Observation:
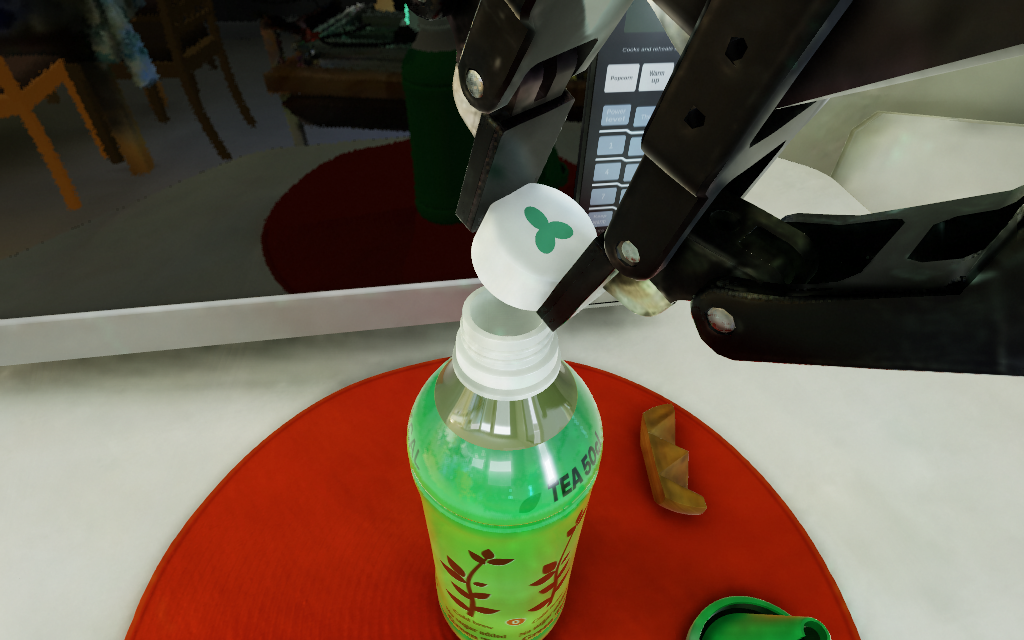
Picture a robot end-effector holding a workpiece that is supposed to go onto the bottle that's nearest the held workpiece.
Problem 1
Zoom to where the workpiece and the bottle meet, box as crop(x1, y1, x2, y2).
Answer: crop(370, 160, 620, 410)
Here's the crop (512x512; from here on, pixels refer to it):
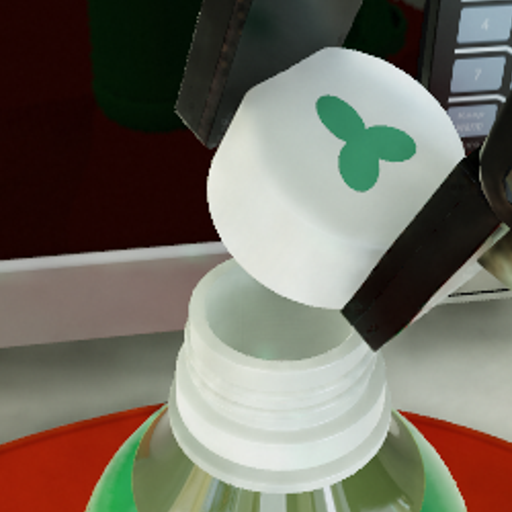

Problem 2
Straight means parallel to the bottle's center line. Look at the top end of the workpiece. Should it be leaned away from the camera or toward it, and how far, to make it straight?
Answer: Away from the camera, 19 degrees
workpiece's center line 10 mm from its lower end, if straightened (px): (317, 147)
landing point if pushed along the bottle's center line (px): (311, 266)
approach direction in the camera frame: [-0.02, 0.74, 0.68]

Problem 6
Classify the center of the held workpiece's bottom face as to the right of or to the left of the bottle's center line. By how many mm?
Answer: 3.9 mm right

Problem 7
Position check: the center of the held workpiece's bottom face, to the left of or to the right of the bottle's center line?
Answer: right
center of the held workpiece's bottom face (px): (314, 211)
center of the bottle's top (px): (282, 305)
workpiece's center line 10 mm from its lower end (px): (342, 169)
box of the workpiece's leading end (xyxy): [205, 117, 416, 311]

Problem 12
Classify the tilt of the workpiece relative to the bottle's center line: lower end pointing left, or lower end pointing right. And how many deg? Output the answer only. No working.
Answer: 19 deg left

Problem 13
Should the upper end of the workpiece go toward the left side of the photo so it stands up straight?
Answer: Yes
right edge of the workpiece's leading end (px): (416, 234)

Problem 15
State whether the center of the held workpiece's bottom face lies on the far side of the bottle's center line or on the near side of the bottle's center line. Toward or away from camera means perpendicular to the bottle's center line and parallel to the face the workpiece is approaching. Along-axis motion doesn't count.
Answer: far side

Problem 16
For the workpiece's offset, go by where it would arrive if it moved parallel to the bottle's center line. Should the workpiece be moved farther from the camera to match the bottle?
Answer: No
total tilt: 27 deg
